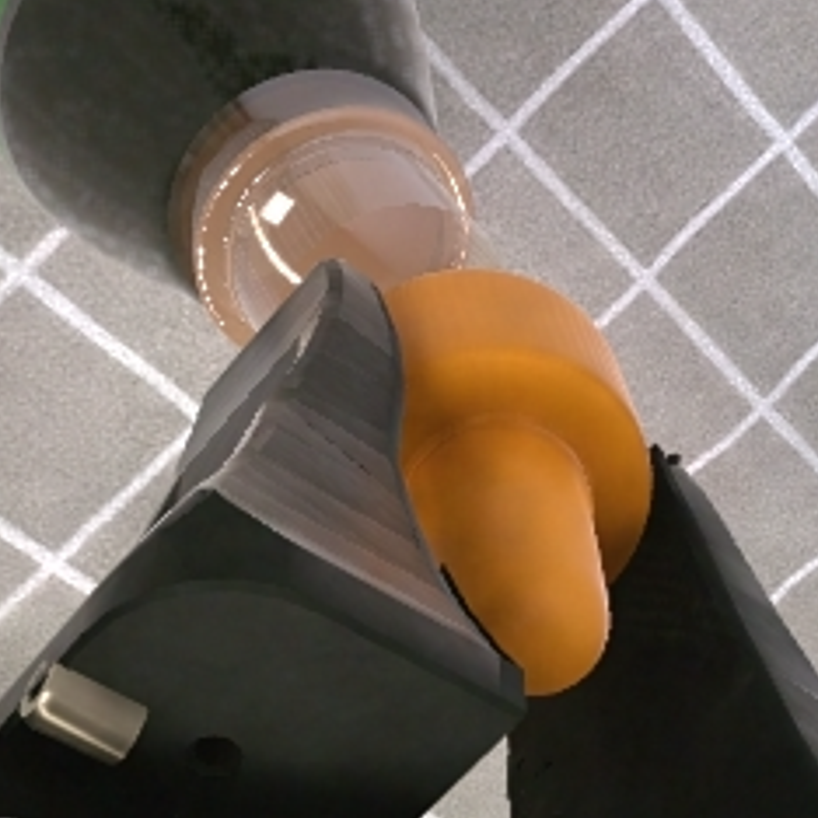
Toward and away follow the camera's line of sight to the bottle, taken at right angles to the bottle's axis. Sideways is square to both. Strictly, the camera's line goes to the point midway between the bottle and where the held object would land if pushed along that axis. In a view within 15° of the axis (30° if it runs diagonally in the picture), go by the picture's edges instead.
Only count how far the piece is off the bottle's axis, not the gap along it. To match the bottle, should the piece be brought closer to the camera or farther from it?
Closer
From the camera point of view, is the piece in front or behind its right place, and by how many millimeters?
Behind, 2.6 mm
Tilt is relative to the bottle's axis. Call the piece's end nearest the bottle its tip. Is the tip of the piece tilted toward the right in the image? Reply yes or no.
yes
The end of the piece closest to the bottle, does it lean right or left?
It leans right.
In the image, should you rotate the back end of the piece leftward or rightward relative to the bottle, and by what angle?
Rightward, 7°
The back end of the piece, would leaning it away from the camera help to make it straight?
Yes
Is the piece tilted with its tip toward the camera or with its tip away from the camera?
It's tilted 13° with its tip away from the camera.
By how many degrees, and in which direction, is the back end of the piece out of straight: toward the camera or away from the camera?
13°, toward the camera
